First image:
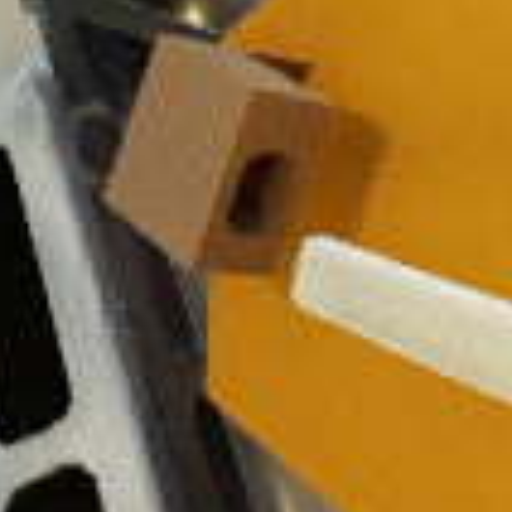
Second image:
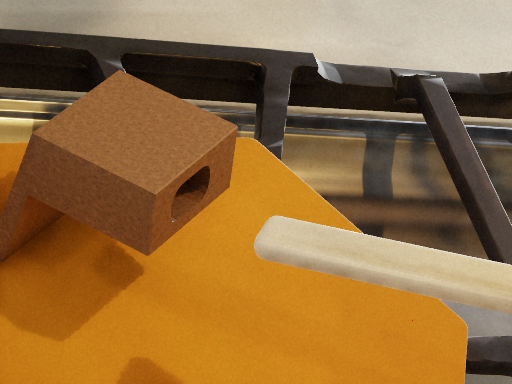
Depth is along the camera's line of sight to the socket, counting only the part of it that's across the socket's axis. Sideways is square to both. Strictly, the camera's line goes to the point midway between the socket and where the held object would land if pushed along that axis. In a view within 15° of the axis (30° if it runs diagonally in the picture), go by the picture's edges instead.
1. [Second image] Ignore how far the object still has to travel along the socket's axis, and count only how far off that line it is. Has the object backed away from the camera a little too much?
No

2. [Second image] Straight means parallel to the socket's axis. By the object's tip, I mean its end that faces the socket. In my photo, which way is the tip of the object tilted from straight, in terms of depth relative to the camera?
Toward the camera

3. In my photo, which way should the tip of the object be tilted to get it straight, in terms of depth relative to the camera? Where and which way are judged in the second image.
Away from the camera

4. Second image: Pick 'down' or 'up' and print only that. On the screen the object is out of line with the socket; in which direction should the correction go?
up

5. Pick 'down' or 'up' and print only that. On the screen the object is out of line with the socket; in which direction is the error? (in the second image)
down

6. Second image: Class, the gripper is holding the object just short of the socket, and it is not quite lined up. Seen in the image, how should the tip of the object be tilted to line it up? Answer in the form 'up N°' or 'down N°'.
up 13°

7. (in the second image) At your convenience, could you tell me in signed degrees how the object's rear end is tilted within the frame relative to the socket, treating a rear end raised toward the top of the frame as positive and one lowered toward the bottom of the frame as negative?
+13°
